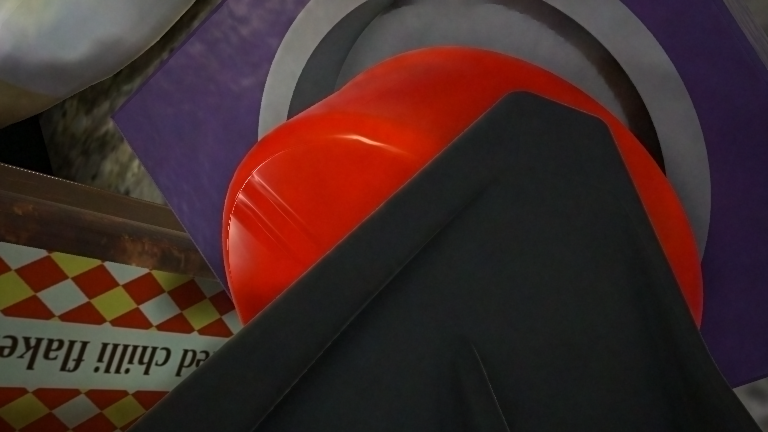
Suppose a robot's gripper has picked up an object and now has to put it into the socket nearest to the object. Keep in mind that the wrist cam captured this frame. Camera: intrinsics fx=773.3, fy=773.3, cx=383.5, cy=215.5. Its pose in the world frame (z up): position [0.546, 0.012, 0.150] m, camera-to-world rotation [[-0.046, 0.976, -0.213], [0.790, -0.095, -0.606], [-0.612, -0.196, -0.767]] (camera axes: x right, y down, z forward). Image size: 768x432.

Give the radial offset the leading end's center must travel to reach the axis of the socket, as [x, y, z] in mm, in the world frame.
[-6.3, -5.1, 4.4]
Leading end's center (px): [482, 252]

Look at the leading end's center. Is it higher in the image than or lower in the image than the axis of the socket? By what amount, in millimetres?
Lower, 6 mm

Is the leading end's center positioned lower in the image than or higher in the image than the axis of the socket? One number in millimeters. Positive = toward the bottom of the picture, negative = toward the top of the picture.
+6

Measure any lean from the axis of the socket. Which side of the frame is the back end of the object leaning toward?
Left

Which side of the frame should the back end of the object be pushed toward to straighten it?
Right
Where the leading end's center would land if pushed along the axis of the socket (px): [499, 236]

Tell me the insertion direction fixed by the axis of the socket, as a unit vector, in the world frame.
[-0.51, -0.10, -0.85]
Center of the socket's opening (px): [453, 190]
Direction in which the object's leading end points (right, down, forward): [0.57, -0.46, 0.68]
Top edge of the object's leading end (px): [473, 45]
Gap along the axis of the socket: 6 mm

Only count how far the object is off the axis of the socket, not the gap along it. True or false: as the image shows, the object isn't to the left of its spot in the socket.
True

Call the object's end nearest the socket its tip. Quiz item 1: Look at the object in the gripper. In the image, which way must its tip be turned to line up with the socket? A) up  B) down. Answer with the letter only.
B
